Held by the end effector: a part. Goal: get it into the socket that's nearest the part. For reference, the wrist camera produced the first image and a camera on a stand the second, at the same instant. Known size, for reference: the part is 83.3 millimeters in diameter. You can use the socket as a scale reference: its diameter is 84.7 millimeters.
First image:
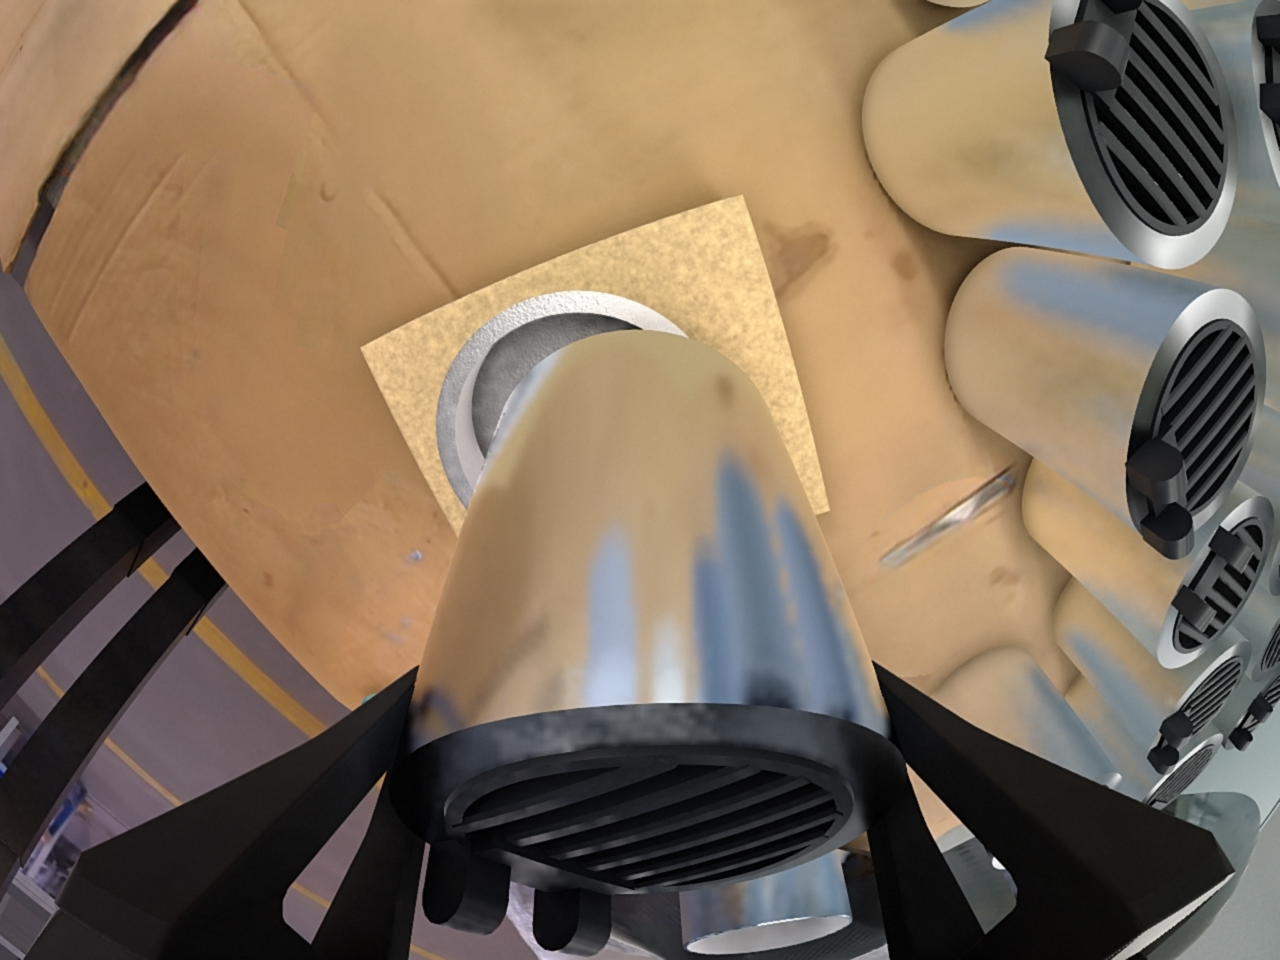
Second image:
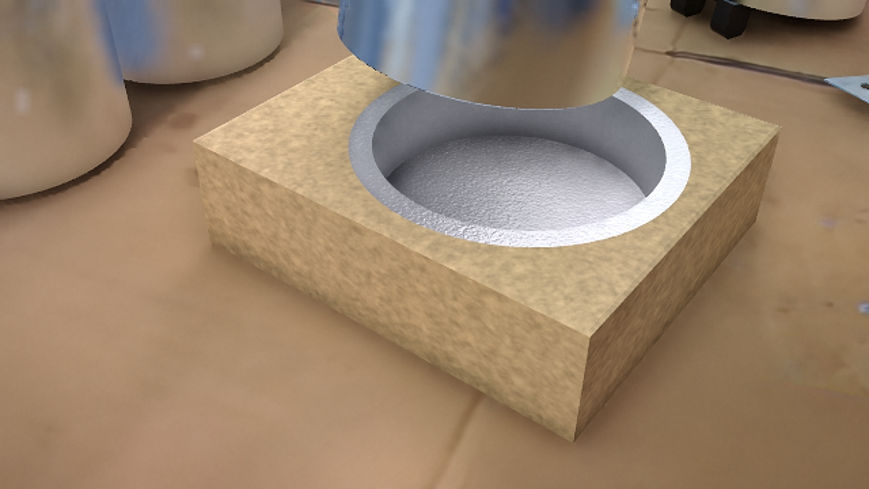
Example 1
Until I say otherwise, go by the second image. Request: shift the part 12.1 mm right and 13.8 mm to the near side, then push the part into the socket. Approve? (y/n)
No. Tilt the part's tail end 8.0 deg left and 6.1 deg to the near side, pivoting on its leading end. Then make that move, and slide it straight in.
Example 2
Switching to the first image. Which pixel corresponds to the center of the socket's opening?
(579, 439)
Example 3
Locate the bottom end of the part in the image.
(635, 463)
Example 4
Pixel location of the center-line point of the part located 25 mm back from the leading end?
(637, 517)
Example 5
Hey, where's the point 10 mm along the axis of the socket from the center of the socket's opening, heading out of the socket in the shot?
(576, 451)
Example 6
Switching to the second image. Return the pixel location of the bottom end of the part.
(481, 46)
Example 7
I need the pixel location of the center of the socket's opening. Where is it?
(517, 142)
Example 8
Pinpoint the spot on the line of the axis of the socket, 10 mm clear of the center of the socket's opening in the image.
(520, 112)
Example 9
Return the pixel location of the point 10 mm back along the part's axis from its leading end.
(488, 13)
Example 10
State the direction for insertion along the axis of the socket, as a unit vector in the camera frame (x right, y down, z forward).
[-0.01, 0.79, 0.62]
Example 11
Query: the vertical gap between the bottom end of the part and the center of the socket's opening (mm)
22.9
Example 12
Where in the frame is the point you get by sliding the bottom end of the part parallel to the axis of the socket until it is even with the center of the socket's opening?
(478, 116)
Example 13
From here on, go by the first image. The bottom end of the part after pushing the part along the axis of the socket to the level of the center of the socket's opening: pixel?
(634, 435)
